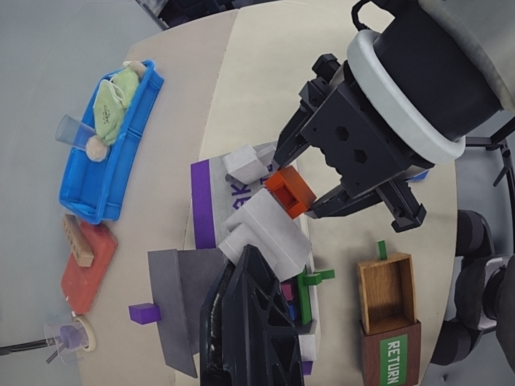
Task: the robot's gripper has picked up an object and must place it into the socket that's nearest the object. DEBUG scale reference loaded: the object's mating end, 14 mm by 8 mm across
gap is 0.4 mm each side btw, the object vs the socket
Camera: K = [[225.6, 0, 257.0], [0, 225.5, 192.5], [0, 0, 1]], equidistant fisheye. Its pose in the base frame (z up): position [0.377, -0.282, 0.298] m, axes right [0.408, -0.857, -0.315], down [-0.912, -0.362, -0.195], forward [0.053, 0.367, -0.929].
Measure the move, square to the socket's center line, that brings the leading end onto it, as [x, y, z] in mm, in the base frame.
[2.7, -2.1, 1.5]
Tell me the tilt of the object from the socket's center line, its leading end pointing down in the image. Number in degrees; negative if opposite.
-4
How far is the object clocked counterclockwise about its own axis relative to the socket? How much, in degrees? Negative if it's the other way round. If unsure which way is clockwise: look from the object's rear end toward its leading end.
0
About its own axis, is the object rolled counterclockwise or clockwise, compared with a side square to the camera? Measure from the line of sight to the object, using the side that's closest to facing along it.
Clockwise
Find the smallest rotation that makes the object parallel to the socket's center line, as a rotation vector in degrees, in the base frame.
[-5, 3, -3]
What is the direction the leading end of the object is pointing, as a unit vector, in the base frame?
[0.53, 0.10, -0.84]
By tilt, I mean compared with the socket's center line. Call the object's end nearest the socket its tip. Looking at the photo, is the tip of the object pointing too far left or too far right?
It's pointing too far left.
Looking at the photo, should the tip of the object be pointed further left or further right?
It should be pointed further right.
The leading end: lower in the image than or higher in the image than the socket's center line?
Lower
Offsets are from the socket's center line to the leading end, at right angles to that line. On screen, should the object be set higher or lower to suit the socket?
higher
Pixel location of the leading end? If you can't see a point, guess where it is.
(276, 202)
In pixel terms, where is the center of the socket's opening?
(285, 196)
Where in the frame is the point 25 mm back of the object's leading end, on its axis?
(261, 220)
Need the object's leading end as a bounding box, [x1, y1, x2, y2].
[266, 192, 286, 212]
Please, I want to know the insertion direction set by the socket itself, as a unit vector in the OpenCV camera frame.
[0.47, -0.28, 0.84]
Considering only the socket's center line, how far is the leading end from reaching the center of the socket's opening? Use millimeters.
7.4 mm
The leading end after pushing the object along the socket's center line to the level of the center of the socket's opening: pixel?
(281, 198)
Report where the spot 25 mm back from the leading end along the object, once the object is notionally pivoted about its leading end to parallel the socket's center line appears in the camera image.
(258, 216)
